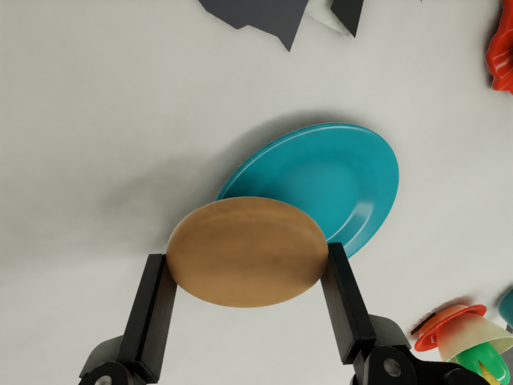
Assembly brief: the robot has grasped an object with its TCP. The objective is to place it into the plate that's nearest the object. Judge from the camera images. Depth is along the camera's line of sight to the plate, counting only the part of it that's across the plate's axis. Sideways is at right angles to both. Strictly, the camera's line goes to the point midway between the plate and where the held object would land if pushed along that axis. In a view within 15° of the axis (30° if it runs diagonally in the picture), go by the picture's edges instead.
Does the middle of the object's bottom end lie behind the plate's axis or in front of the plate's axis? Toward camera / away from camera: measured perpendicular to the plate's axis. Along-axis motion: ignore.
in front
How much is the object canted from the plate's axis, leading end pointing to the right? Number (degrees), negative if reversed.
+15
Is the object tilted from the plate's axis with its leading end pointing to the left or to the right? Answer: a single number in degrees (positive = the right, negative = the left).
+15
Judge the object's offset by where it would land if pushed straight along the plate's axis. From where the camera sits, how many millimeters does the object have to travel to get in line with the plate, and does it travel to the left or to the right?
31.9 mm, to the right
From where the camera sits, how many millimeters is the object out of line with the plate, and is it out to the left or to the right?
31.9 mm, to the left
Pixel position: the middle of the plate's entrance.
(310, 222)
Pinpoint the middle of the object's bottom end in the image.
(248, 250)
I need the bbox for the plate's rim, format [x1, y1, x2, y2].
[220, 136, 392, 281]
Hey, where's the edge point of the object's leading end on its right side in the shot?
(320, 230)
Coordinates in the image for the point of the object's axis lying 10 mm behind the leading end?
(248, 271)
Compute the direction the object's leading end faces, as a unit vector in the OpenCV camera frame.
[-0.03, -0.63, 0.77]
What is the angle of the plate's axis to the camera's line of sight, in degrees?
51°
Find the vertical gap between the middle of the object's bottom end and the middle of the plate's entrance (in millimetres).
9.8 mm
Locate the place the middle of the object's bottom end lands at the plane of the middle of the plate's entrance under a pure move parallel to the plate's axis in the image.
(242, 235)
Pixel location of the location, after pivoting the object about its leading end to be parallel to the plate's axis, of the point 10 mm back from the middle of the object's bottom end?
(254, 269)
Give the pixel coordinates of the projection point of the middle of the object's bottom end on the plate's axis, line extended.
(320, 235)
